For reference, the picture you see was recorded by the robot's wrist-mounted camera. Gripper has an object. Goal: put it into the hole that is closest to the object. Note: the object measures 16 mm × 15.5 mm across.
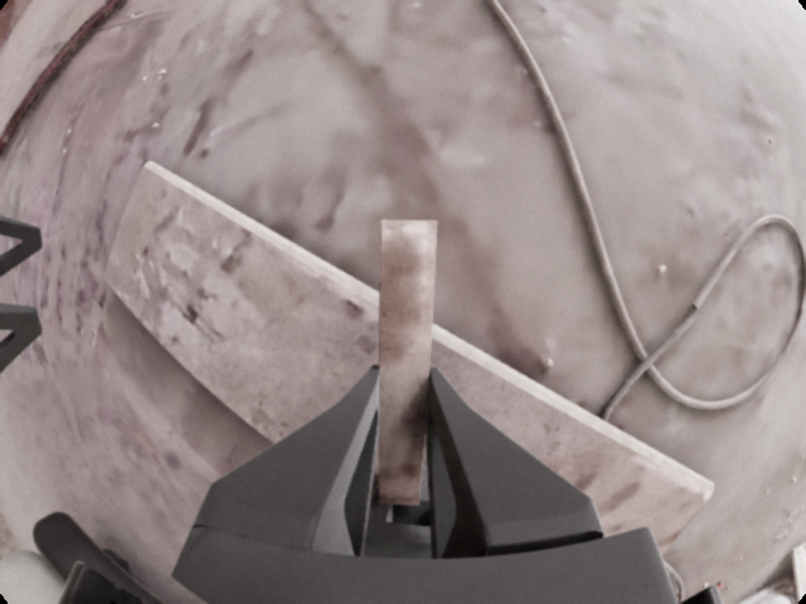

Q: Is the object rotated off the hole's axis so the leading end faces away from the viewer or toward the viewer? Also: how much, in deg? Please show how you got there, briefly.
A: Leading end at (400, 492)
50 mm back along its center line: (404, 389)
If it were straight, that would be at (405, 380)
The difference has a component of 6.9 px toward the viewer
At about 0.85 px/mm, that's 6.9 / 0.85 = 8.1 mm
Its back end leans asin(8.1 / 50) = 9° that way, so its leading end points away from the viewer
Final answer: 9° away
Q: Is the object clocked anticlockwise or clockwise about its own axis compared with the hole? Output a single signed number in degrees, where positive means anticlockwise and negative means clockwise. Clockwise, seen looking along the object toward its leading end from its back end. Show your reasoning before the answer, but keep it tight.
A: Across its leading end, its midline runs from (380, 491) to (419, 493)
Matched to the hole, that would run from (381, 489) to (419, 494)
So it's rolled about 6° anticlockwise
Final answer: +6
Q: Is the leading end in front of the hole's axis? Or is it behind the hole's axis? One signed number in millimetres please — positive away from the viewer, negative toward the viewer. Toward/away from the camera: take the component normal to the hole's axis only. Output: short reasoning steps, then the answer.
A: Leading end at (400, 492), hole at (411, 511)
Gap along the axis ≈ 2.3 mm
Pushed straight in, it lands at (399, 496)
Its miss has a component of 14.3 px away from the viewer
Scale that way ≈ 1.43 px/mm
Offset = 14.3 / 1.43 = 10.0 mm
Final answer: +10.0
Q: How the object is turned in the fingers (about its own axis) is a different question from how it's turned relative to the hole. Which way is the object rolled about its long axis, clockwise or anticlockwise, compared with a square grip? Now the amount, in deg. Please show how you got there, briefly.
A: Across its leading end, its midline runs from (380, 491) to (419, 493)
Square in the fingers, that would run from (380, 491) to (419, 492)
So it's rolled about 2° clockwise
Final answer: 2° clockwise
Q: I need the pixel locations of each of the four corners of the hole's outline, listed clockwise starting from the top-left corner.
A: (392, 497), (434, 501), (431, 526), (385, 521)
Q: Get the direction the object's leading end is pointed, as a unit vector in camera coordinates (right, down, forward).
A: [-0.03, 0.97, 0.23]
